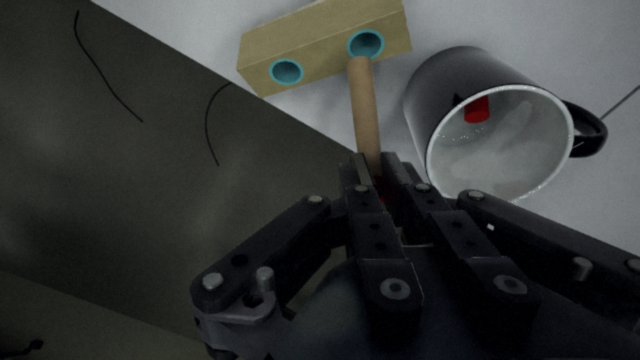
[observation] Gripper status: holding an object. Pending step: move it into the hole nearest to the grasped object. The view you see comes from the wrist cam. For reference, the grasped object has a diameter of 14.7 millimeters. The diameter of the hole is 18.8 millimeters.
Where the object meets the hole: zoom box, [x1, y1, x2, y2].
[270, 20, 410, 160]
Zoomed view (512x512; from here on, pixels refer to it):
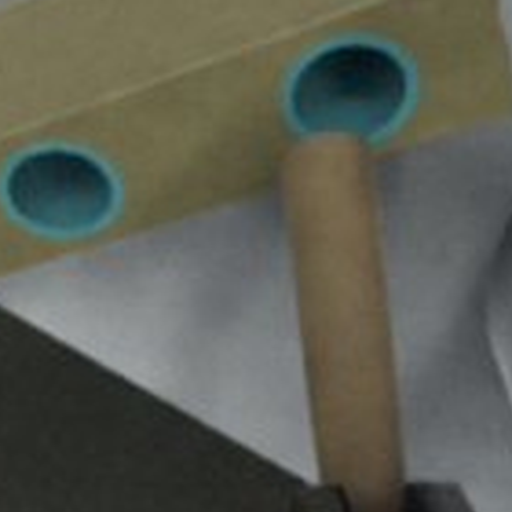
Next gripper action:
Tilt the object's tail end 6.4° toward the viewer, pivoting on its leading end. Move the object 4.6 mm to the right. Then guide it straight in.
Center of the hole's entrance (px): (348, 94)
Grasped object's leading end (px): (326, 164)
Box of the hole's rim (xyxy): [292, 45, 405, 139]
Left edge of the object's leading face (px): (281, 172)
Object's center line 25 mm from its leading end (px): (341, 294)
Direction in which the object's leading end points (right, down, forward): [-0.04, -0.92, 0.38]
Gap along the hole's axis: 15.5 mm
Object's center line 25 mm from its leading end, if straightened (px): (337, 282)
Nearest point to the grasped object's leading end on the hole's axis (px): (355, 160)
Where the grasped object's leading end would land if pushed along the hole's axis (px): (321, 98)
